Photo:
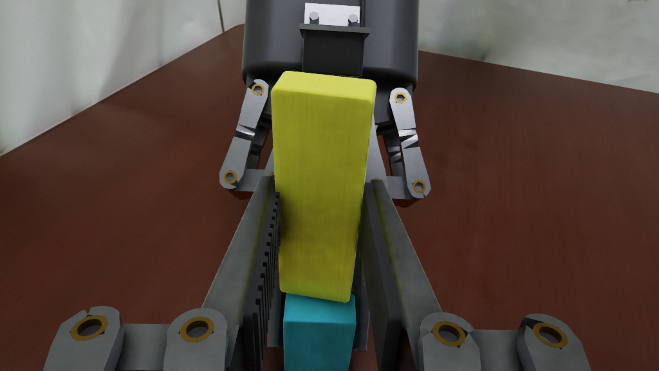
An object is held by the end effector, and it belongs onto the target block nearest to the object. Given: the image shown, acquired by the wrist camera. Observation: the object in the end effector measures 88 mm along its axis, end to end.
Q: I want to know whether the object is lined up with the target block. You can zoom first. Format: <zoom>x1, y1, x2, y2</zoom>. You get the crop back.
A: <zoom>190, 51, 510, 371</zoom>
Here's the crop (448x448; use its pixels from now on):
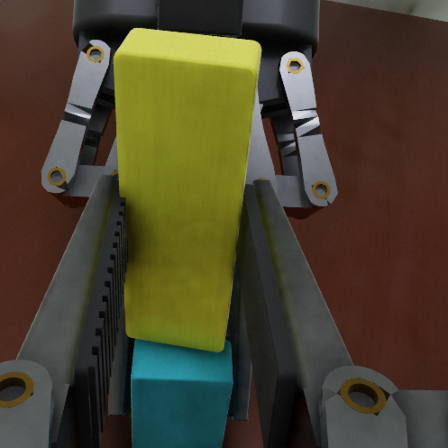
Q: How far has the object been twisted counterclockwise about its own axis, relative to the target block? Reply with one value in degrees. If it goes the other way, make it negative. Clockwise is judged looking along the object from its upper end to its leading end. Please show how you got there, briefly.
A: Across its leading end, its midline runs from (131, 320) to (225, 335)
Matched to the target block, that would run from (130, 326) to (225, 329)
So it's rolled about 10° clockwise
=> -10
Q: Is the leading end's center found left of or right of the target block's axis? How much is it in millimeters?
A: 1.8 mm left
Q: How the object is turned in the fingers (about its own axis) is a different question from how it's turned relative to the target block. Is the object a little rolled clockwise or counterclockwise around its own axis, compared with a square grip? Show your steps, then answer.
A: Across its leading end, its midline runs from (131, 320) to (225, 335)
Square in the fingers, that would run from (130, 327) to (225, 328)
So it's rolled about 10° clockwise
=> Clockwise
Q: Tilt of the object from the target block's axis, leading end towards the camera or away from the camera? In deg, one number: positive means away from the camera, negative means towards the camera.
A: -2
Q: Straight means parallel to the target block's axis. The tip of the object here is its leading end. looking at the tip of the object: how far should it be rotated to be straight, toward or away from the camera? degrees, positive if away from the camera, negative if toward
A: +2°
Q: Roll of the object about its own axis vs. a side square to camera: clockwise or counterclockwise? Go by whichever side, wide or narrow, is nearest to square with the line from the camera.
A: Clockwise
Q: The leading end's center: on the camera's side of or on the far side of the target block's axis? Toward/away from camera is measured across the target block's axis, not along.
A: Far side
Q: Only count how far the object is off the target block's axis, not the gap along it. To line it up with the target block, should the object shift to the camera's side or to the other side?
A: the camera's side
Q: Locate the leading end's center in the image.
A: (178, 328)
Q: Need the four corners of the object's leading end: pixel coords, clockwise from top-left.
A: (137, 303), (228, 318), (222, 354), (125, 338)
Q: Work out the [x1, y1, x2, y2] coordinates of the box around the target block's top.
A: [130, 334, 233, 381]
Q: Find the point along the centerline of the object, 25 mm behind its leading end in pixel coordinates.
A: (180, 268)
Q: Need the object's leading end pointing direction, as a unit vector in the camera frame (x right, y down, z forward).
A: [-0.05, 0.79, 0.61]
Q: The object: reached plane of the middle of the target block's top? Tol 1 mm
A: Yes
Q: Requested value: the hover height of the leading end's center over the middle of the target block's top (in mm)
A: 0.7
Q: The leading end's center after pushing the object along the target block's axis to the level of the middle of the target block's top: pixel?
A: (178, 329)
